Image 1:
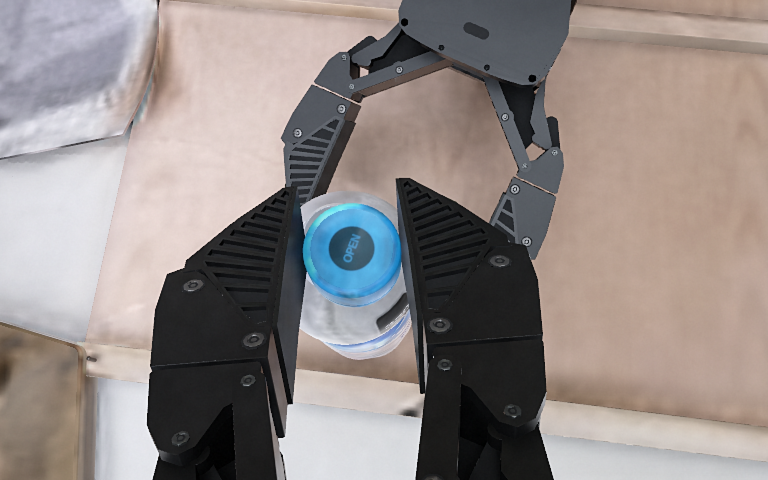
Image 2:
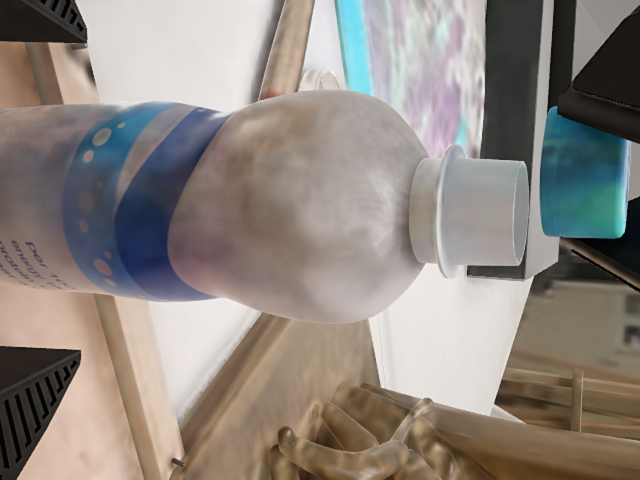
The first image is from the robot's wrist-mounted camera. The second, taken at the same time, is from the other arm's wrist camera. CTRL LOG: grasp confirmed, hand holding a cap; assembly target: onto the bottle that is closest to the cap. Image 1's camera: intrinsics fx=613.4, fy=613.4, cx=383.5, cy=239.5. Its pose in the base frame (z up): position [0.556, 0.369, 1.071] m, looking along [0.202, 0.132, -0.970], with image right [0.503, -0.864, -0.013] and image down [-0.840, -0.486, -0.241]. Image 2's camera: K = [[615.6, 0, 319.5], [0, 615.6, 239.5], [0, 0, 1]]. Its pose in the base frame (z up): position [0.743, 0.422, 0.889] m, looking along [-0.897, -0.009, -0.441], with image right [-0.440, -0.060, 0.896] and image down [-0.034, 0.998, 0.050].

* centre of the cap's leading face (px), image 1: (354, 261)
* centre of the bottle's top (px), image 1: (336, 237)
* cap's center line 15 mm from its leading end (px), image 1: (352, 249)
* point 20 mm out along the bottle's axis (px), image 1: (330, 221)
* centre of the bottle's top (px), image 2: (521, 213)
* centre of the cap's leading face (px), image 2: (549, 172)
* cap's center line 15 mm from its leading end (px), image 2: (618, 172)
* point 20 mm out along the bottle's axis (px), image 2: (614, 216)
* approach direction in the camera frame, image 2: [-0.90, -0.05, 0.44]
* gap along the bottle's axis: 5.3 mm
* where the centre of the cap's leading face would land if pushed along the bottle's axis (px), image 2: (526, 172)
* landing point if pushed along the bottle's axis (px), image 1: (355, 264)
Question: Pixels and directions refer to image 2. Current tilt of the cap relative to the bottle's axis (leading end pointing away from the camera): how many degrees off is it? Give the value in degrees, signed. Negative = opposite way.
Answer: 1.4
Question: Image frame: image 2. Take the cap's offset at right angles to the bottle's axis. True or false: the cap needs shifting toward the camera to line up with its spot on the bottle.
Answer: True
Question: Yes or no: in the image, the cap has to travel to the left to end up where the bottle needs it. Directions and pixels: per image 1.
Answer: Yes
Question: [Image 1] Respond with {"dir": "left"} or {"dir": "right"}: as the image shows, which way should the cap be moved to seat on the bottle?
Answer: {"dir": "left"}
